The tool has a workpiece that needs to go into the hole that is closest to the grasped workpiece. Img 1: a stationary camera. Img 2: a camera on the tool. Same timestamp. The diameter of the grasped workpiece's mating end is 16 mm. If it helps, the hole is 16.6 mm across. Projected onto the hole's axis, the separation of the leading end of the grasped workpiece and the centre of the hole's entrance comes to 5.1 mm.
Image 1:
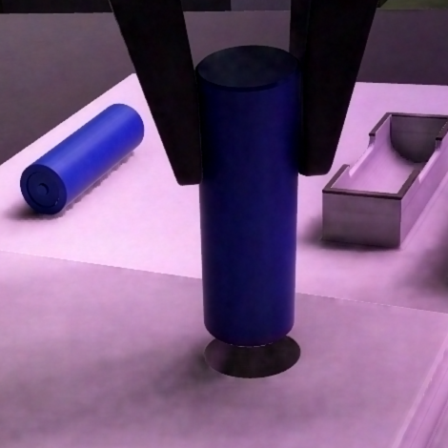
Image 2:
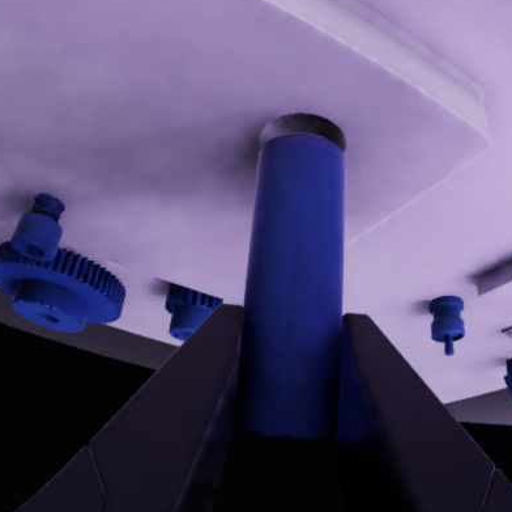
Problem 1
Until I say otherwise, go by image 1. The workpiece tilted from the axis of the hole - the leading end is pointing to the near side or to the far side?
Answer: Far side
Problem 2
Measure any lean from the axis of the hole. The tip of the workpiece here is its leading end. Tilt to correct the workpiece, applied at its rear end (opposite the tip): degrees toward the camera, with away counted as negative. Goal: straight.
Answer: -8°
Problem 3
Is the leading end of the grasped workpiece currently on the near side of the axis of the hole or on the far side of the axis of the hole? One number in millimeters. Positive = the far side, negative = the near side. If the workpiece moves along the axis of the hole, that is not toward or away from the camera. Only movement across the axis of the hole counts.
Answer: +2.4
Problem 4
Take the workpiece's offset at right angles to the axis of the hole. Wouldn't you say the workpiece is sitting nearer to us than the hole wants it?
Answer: No
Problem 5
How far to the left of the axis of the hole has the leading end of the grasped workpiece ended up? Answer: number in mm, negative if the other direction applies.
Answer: +0.3
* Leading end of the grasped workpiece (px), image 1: (248, 320)
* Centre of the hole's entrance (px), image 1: (251, 352)
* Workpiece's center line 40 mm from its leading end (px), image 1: (246, 120)
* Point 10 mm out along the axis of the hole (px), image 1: (249, 303)
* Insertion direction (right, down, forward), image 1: [0.14, 0.87, 0.47]
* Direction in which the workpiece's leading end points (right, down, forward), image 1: [0.13, 0.80, 0.59]
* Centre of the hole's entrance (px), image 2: (302, 144)
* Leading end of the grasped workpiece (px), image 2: (302, 156)
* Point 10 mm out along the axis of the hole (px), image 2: (299, 184)
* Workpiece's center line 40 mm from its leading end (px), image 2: (287, 376)
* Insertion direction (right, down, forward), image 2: [0.09, -0.82, 0.56]
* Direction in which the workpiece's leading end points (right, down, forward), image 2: [0.08, -0.89, 0.44]
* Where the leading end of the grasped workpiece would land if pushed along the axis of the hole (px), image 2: (303, 136)
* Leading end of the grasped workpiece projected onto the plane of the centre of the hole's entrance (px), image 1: (249, 345)
